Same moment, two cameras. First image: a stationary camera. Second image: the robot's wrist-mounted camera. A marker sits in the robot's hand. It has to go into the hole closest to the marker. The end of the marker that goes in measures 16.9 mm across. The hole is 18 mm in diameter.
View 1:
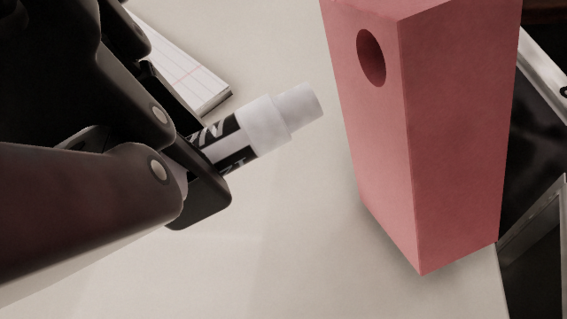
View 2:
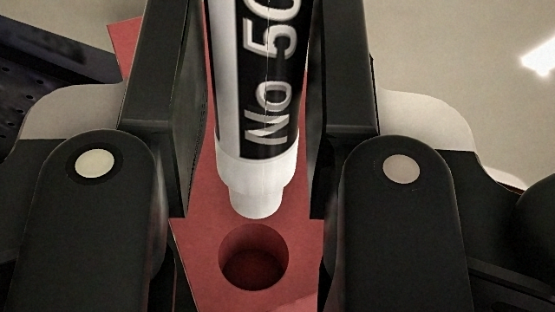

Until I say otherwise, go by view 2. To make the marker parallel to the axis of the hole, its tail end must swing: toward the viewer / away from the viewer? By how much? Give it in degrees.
9° toward
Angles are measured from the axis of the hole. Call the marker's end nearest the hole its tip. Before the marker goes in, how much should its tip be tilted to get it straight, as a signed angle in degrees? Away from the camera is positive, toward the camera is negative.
+9°
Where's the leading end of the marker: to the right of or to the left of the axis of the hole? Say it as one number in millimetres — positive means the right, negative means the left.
0
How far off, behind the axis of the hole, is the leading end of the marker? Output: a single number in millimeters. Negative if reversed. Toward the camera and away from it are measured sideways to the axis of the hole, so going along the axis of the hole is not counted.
+8
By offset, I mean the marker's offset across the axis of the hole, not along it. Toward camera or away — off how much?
8 mm away from the camera.
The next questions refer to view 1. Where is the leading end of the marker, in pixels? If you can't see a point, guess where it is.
(314, 98)
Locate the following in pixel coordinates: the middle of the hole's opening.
(370, 58)
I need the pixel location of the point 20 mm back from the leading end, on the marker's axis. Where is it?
(258, 128)
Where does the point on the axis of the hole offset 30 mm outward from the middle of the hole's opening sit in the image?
(279, 95)
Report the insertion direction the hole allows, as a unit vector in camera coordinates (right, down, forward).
[0.92, -0.38, 0.09]
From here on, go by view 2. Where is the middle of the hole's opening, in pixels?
(253, 256)
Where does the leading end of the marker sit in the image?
(255, 196)
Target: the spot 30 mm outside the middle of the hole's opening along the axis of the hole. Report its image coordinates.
(254, 206)
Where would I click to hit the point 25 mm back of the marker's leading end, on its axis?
(256, 124)
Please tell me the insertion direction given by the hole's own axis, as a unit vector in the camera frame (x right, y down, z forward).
[-0.04, 0.50, 0.87]
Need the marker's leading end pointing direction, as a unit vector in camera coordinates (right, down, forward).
[-0.04, 0.63, 0.78]
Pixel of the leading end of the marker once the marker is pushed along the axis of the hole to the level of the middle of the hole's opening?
(254, 228)
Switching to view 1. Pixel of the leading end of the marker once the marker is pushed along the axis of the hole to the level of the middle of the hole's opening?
(368, 76)
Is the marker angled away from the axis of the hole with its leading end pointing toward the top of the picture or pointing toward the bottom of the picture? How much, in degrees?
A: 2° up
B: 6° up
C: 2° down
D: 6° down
B
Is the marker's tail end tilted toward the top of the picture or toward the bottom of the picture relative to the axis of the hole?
down
